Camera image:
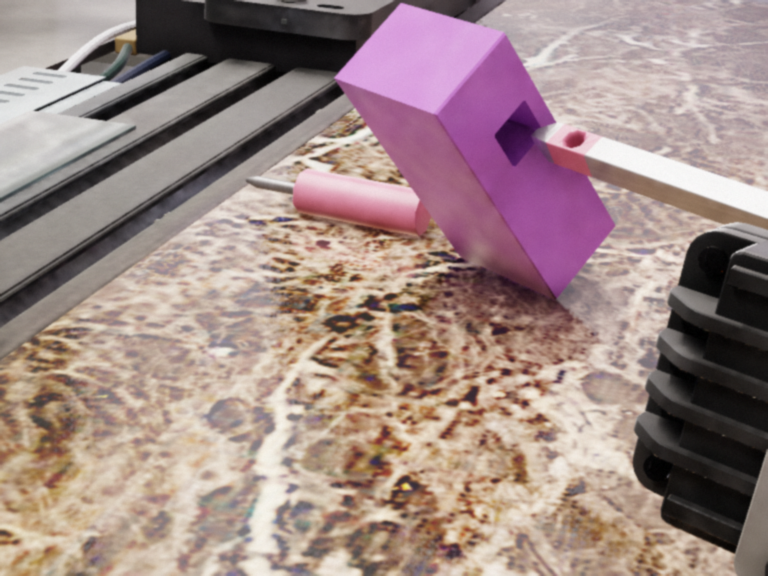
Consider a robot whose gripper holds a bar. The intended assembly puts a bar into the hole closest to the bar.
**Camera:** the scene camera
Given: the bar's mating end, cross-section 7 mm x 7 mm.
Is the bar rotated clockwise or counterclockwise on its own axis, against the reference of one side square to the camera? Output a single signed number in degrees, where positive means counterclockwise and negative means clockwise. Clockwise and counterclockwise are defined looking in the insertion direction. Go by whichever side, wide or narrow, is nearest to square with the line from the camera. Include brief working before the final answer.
Across its leading end, its midline runs from (530, 140) to (540, 130)
Square to the camera, that would run from (533, 143) to (538, 128)
So it's rolled about 36° clockwise
So: -36
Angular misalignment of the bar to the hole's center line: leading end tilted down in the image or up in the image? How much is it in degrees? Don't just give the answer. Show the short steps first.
Leading end at (535, 135)
50 mm back along its center line: (701, 193)
If it were straight, that would be at (700, 193)
The difference has a component of 0.7 px up in the image
At about 4.74 px/mm, that's 0.7 / 4.74 = 0.1 mm
Its back end leans asin(0.1 / 50) = 0° that way
So: 0°
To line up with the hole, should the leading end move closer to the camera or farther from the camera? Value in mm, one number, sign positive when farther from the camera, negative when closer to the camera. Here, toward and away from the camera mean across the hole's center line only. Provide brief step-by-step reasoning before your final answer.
Leading end at (535, 135), hole at (519, 133)
Gap along the axis ≈ 0.4 mm
Pushed straight in, it lands at (534, 135)
Its miss has a component of 14.7 px farther from the camera
Scale that way ≈ 2.87 px/mm
Offset = 14.7 / 2.87 = 5.1 mm
So: -5.1
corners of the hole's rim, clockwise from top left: (524, 99), (544, 132), (514, 168), (493, 135)
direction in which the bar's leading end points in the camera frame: [-0.64, -0.32, 0.70]
